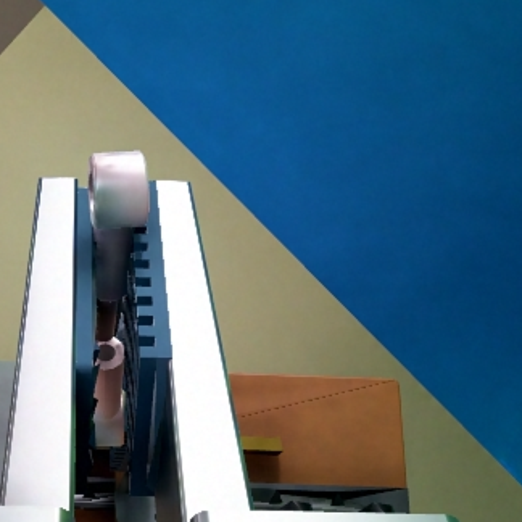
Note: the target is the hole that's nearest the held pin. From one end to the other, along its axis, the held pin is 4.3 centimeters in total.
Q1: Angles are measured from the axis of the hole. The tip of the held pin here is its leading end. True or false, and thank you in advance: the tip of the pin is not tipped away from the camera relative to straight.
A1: True
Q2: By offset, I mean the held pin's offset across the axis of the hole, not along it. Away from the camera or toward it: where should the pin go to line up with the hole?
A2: Toward it
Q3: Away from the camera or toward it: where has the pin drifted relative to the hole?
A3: Away from it
